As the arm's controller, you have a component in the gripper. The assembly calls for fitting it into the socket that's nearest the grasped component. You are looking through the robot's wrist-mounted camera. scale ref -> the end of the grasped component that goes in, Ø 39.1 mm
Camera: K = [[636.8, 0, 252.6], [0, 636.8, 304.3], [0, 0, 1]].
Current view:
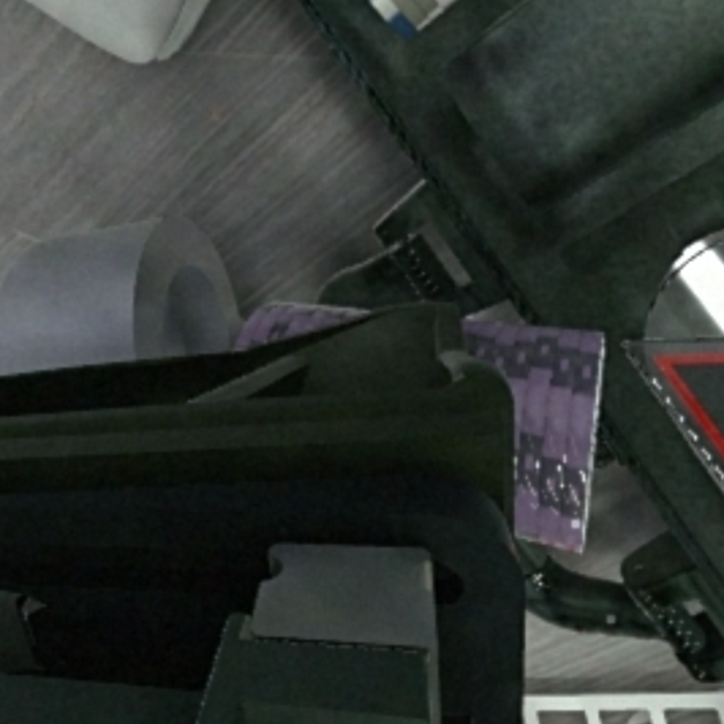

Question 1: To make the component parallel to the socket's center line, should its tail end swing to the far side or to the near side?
far side
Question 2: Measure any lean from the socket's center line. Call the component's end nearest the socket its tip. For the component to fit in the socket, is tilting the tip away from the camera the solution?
No
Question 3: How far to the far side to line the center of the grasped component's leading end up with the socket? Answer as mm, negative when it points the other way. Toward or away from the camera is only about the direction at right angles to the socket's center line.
11
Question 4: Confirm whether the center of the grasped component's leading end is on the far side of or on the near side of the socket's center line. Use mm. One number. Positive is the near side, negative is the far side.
11
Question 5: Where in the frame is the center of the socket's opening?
(201, 347)
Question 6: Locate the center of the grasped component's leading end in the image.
(268, 385)
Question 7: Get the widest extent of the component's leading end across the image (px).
171
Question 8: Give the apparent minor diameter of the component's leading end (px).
79
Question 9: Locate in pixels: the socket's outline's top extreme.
(192, 265)
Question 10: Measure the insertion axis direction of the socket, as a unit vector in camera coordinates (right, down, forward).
[-0.94, 0.13, 0.30]
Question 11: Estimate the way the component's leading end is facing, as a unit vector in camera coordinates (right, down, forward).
[-0.86, -0.08, 0.50]
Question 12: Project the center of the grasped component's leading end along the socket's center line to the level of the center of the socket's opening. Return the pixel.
(187, 393)
